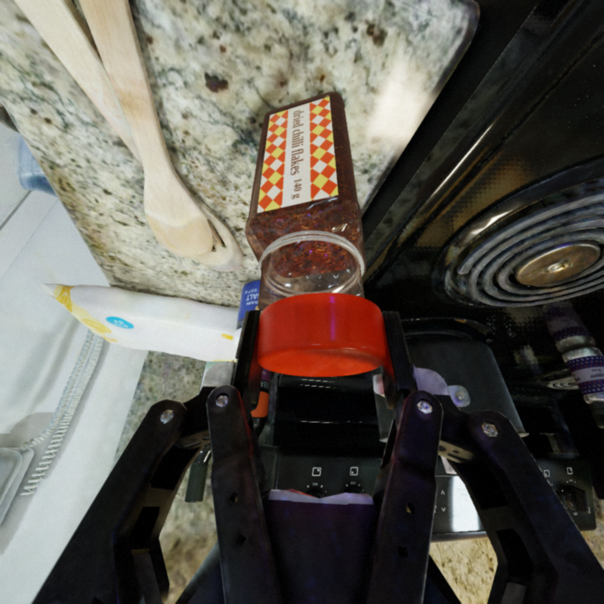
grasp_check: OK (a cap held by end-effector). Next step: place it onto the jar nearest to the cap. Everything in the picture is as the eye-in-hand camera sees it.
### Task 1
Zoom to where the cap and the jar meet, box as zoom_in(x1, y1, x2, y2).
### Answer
zoom_in(220, 200, 440, 420)
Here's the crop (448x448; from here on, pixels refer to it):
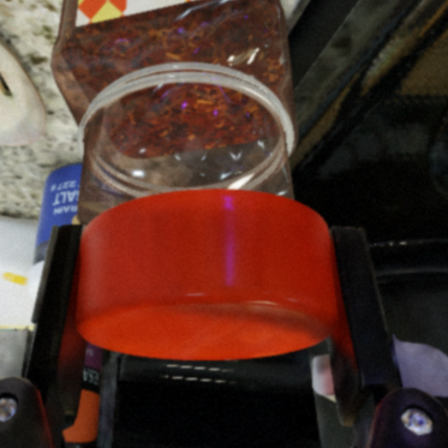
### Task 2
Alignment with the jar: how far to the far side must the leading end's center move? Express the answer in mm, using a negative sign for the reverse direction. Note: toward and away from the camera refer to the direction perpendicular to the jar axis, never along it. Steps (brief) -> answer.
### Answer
Leading end at [203, 243], jar at [185, 221]
Gap along the axis ≈ 4.4 mm
Pushed straight on, it lands at [202, 226]
Its miss has a component of 5.0 px to the far side
Scale that way ≈ 2.04 px/mm
Offset = 5.0 / 2.04 = 2.5 mm
Answer: -2.5
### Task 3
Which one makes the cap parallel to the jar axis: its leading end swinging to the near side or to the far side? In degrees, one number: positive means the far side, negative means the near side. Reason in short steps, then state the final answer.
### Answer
Leading end at [203, 243]
20 mm back along its center line: [204, 328]
If it were straight, that would be at [205, 326]
The difference has a component of 2.0 px to the far side
At about 1.46 px/mm, that's 2.0 / 1.46 = 1.4 mm
Its rear end leans asin(1.4 / 20) = 4° that way, so its leading end points to the near side
Answer: +4
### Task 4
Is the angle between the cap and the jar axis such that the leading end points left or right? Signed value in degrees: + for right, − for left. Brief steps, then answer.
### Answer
Leading end at [203, 243]
20 mm back along its center line: [204, 328]
If it were straight, that would be at [205, 326]
The difference has a component of 0.7 px left
At about 4.64 px/mm, that's 0.7 / 4.64 = 0.2 mm
Its rear end leans asin(0.2 / 20) = 1° that way, so its leading end points right
Answer: +1
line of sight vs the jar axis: 61°
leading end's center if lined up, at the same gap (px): [185, 238]
